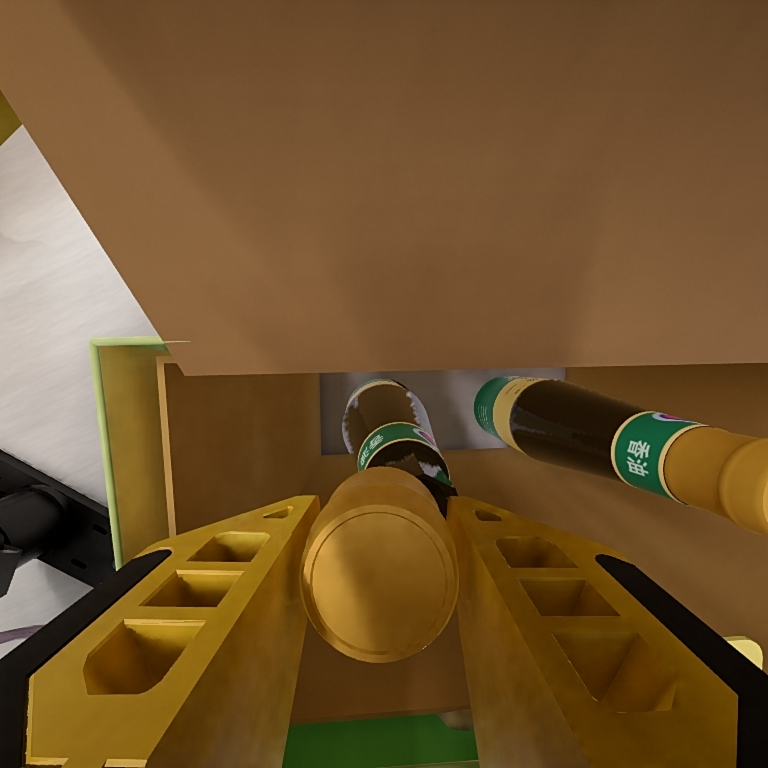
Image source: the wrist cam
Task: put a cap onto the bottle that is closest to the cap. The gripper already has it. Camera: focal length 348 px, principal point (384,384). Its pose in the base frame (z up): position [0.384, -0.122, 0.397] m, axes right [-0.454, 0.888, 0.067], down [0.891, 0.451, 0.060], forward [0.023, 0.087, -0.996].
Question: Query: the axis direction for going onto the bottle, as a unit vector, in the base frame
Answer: [0.00, 0.00, -1.00]

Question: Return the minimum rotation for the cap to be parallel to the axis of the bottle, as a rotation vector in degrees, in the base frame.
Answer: [-8, 5, 0]

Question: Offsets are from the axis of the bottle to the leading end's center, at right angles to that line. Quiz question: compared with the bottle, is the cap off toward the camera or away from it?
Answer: Toward it

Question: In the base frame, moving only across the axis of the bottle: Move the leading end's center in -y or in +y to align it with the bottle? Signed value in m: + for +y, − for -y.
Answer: +0.011

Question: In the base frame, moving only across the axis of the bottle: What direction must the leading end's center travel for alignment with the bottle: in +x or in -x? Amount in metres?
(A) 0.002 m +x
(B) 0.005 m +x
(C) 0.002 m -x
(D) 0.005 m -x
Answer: D

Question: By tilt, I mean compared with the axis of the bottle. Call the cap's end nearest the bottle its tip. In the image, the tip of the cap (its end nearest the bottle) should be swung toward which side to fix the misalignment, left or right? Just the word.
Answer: left

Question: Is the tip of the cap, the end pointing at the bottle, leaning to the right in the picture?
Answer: Yes

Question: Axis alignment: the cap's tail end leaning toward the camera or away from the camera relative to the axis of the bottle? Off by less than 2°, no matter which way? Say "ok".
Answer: toward

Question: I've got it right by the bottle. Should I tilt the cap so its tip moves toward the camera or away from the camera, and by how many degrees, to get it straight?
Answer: Tip toward the camera, 8.7°

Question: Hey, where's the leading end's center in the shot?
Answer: (382,524)

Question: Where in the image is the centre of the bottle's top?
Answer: (420,519)

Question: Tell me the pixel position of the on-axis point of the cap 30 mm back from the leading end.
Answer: (379,573)

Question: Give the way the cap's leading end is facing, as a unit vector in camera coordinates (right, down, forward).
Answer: [0.02, 0.07, 1.00]

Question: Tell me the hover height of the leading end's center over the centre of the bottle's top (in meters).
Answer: 0.004 m

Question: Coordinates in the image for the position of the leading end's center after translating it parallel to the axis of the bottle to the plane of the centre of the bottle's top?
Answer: (381,518)
